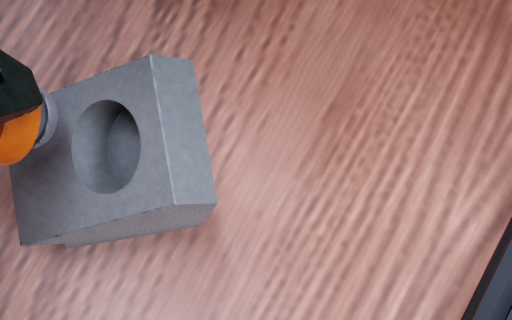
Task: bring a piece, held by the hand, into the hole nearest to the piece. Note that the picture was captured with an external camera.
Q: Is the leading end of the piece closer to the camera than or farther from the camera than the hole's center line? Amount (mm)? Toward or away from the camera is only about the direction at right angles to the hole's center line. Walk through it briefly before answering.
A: Leading end at (39, 117), hole at (105, 147)
Gap along the axis ≈ 26.1 mm
Pushed straight in, it lands at (95, 121)
Its miss has a component of 11.2 px farther from the camera
Scale that way ≈ 2.06 px/mm
Offset = 11.2 / 2.06 = 5.4 mm
Answer: 5.4 mm farther
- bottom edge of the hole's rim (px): (102, 194)
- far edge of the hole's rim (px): (71, 145)
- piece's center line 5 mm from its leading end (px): (27, 116)
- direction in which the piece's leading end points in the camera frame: [0.59, 0.02, 0.81]
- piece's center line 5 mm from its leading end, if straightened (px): (28, 116)
